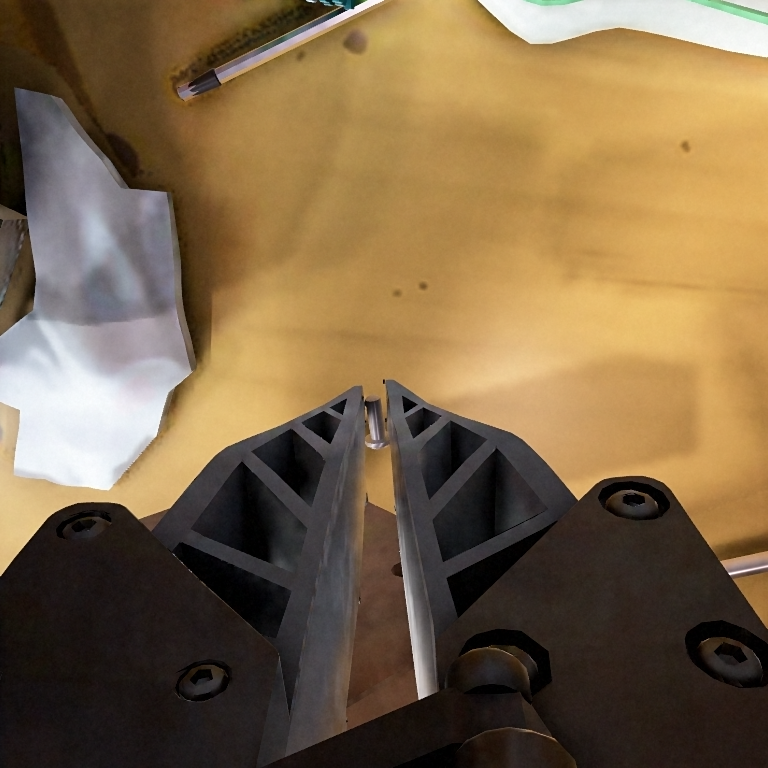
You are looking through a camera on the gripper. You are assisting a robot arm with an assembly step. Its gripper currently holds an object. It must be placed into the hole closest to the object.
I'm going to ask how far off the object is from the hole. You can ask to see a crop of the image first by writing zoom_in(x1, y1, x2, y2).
zoom_in(270, 370, 560, 660)
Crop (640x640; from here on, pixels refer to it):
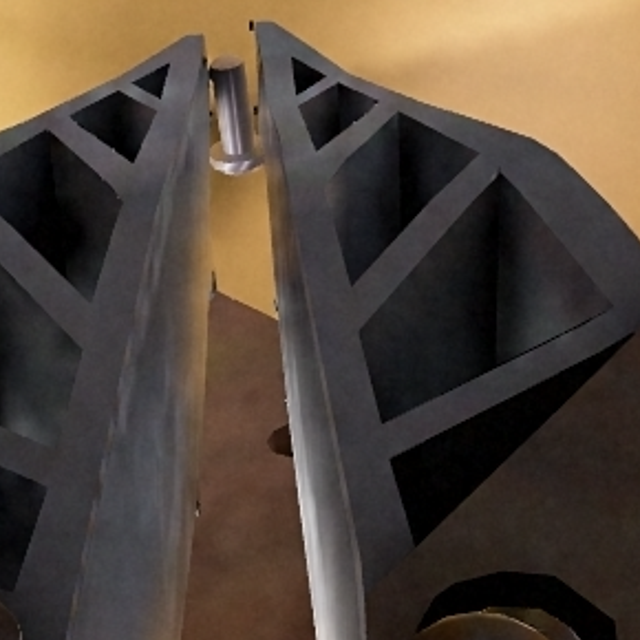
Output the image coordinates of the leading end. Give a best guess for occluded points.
x=243, y=167
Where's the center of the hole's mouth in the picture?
x=301, y=438
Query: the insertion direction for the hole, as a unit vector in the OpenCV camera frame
[0.13, 0.96, 0.25]
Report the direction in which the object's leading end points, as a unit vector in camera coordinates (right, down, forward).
[0.14, 0.93, 0.35]
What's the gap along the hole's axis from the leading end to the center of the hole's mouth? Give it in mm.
27.6 mm
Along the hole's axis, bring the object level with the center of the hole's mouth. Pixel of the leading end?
x=284, y=465
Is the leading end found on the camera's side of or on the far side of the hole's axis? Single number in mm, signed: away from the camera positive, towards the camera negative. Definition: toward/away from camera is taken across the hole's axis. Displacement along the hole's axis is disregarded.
-4.1
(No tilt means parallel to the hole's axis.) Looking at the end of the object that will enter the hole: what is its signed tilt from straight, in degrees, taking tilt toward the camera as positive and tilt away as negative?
-6.1°
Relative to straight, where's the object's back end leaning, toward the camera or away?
It's leaning toward the camera.
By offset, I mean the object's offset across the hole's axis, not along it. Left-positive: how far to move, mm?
-1.8 mm
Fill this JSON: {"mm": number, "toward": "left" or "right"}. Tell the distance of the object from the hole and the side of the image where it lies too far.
{"mm": 1.8, "toward": "left"}
